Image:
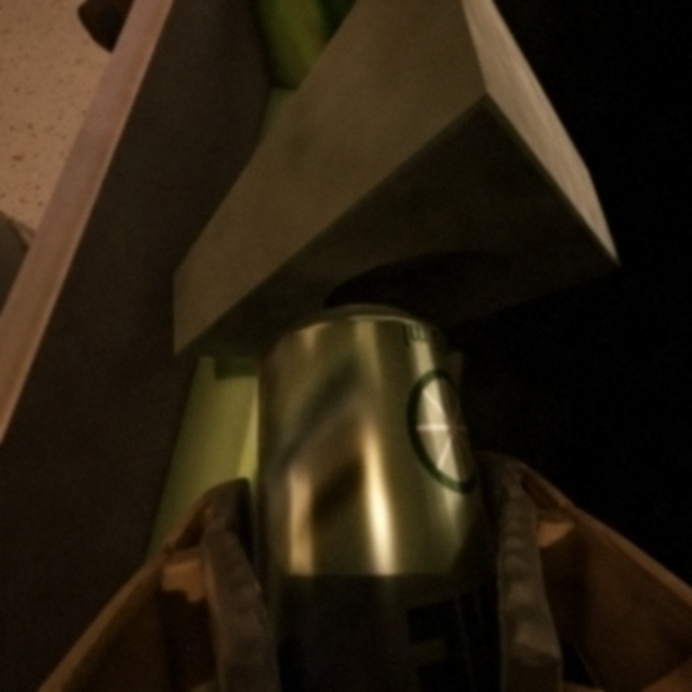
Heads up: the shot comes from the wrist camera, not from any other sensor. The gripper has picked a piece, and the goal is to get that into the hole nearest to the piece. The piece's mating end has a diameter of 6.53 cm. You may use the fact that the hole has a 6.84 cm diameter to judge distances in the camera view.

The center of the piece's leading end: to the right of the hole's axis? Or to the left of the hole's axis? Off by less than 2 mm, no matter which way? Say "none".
left

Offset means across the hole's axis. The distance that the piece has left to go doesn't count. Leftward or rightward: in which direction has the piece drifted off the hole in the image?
Leftward

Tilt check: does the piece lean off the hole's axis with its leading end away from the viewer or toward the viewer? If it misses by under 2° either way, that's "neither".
away

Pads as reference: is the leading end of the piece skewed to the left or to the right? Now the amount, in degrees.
1° left

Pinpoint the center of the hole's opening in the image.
(413, 298)

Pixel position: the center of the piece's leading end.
(349, 335)

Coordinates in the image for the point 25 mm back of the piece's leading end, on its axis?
(357, 403)

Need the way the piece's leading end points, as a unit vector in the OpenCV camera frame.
[-0.10, -0.93, 0.36]

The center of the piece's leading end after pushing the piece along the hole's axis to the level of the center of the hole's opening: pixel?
(346, 307)

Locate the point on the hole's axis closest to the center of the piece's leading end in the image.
(419, 326)
